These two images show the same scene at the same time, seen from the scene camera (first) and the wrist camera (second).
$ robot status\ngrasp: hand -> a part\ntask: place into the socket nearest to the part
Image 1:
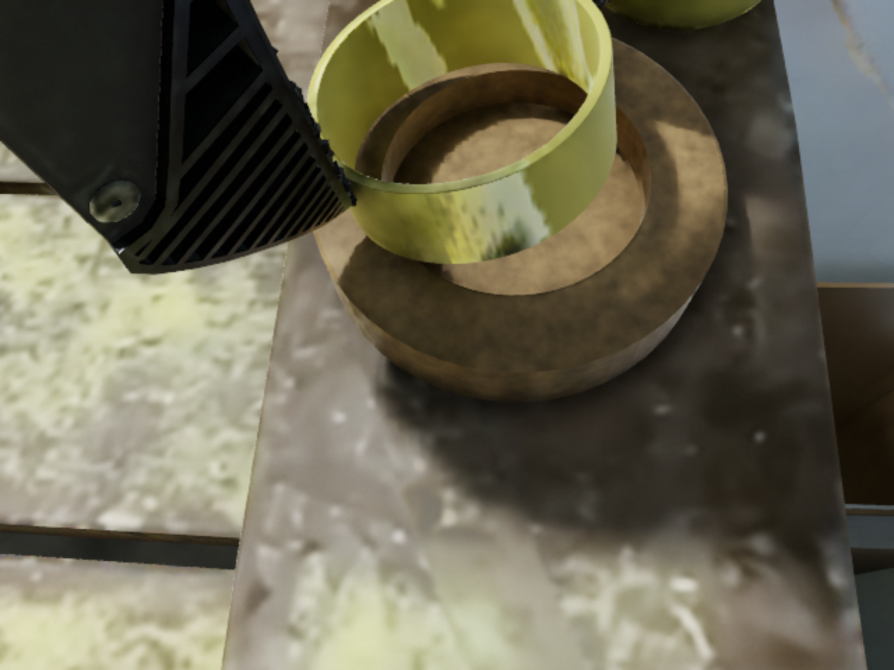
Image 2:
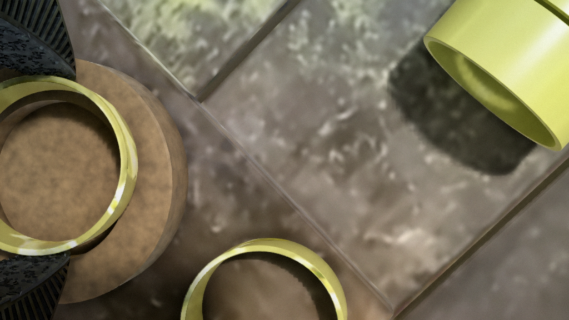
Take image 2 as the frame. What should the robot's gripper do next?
Tilt the part's back end 13 degrees to the far side, pivoting on its leading end. Shift the part 4.7 mm toward the bottom of the picture and 5.7 mm to the far side. Then slide it straight in.
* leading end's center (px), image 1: (476, 154)
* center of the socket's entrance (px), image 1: (514, 174)
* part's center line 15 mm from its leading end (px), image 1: (459, 93)
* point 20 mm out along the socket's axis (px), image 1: (519, 107)
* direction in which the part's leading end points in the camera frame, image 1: [0.23, 0.49, 0.84]
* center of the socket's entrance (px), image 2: (51, 180)
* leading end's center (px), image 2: (56, 165)
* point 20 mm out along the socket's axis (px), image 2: (17, 184)
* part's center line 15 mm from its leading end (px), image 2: (42, 164)
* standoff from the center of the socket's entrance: 6.4 mm
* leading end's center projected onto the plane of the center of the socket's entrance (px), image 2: (66, 164)
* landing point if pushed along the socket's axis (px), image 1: (476, 174)
